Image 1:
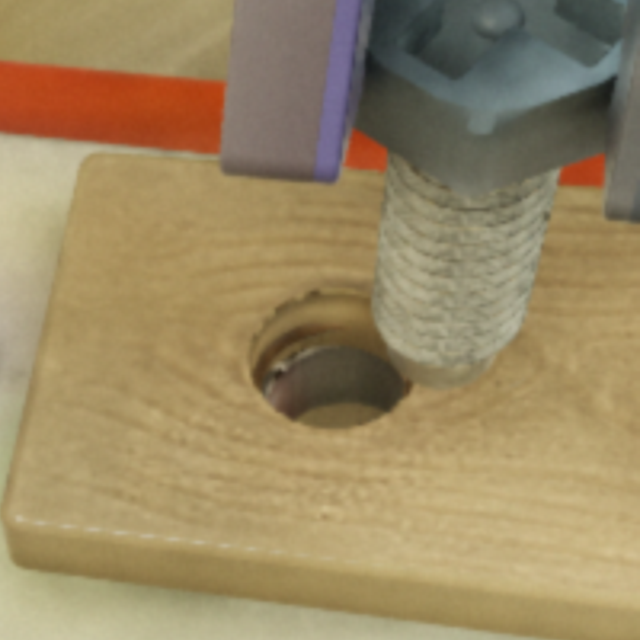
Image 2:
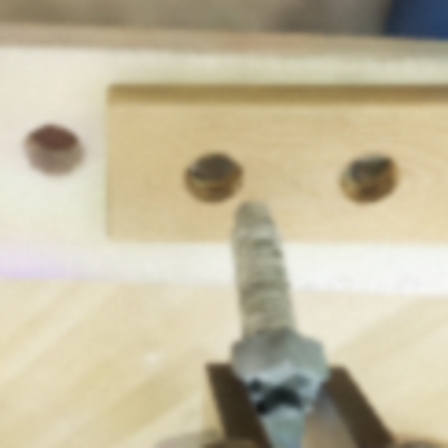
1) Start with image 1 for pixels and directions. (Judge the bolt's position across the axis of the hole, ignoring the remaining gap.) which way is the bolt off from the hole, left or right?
right

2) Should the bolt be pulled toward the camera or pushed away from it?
pushed

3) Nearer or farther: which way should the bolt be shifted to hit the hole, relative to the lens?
Farther

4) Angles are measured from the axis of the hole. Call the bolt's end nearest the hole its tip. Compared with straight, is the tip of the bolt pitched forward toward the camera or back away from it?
The tip is pitched back away from the camera.

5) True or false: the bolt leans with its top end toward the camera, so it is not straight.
True

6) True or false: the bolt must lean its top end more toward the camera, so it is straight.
False
